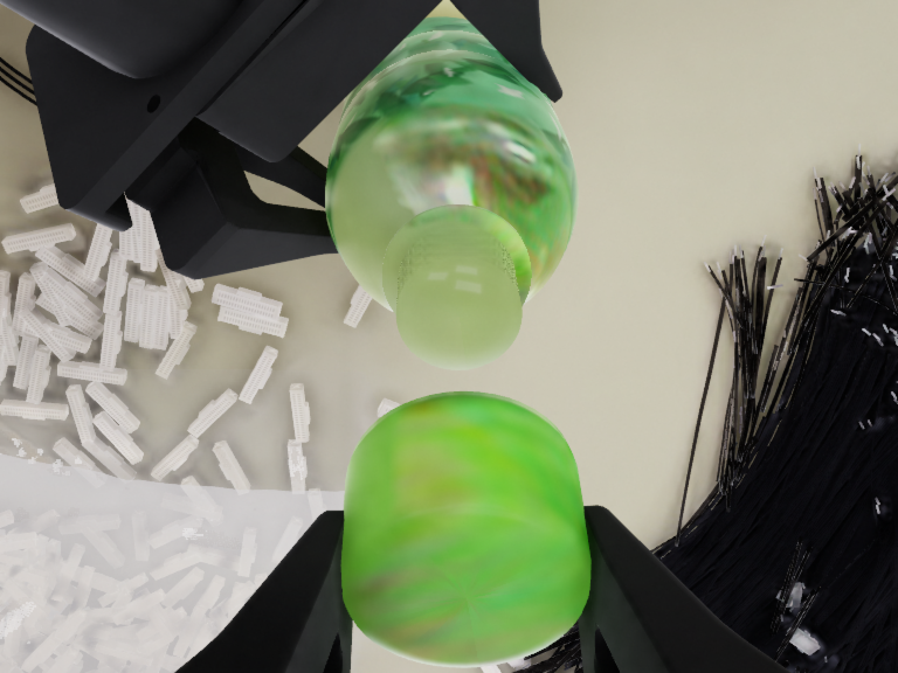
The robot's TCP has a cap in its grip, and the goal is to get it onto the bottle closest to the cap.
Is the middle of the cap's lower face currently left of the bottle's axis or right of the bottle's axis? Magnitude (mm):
0.6 mm left

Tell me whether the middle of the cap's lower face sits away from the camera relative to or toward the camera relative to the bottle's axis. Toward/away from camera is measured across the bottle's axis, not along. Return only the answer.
toward

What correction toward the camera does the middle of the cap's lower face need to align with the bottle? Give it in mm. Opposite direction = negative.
-8.0

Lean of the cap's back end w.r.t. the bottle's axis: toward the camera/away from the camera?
away

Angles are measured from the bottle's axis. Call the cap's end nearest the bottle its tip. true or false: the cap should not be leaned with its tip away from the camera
false
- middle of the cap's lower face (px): [461, 477]
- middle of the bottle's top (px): [459, 316]
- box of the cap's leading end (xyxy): [347, 390, 576, 553]
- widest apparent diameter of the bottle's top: 126 px
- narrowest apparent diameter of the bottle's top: 111 px
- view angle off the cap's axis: 45°
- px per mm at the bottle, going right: 5.2
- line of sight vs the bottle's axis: 28°
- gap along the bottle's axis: 59.6 mm
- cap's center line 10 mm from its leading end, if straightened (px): [463, 528]
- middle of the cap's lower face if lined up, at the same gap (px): [468, 524]
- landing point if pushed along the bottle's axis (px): [454, 278]
